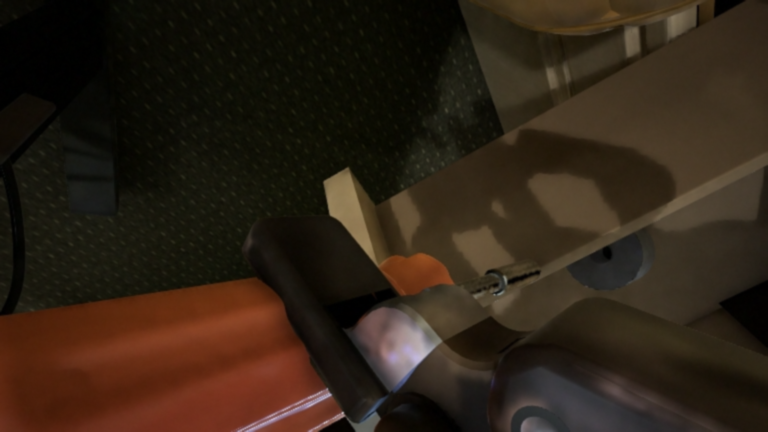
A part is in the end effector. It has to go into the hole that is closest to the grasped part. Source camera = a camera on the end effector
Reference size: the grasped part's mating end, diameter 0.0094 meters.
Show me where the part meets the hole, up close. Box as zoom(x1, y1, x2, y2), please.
zoom(460, 150, 640, 330)
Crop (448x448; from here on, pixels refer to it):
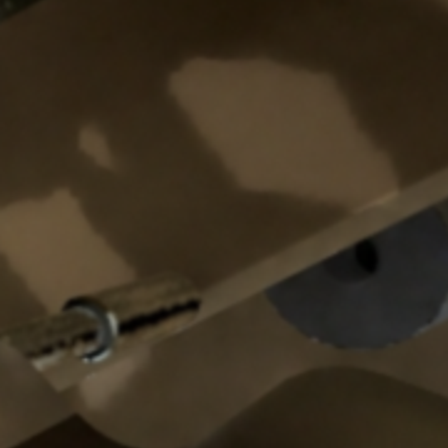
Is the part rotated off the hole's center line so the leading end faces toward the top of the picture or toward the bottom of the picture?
Up
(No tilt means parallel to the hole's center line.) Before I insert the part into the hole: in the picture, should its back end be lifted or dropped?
Lifted
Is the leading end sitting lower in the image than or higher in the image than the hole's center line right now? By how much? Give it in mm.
Lower, 0.7 mm
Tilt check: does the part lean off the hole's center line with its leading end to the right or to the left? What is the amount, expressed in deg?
Left, 1°
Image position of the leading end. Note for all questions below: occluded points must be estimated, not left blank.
[196, 291]
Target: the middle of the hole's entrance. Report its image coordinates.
[349, 257]
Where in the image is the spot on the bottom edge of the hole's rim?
[349, 283]
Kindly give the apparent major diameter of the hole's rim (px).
56 px
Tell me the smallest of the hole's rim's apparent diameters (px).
51 px
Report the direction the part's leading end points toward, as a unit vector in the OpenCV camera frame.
[0.63, -0.02, 0.77]
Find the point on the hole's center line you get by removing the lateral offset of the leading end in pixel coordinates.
[203, 288]
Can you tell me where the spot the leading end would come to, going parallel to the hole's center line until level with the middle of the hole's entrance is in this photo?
[343, 260]
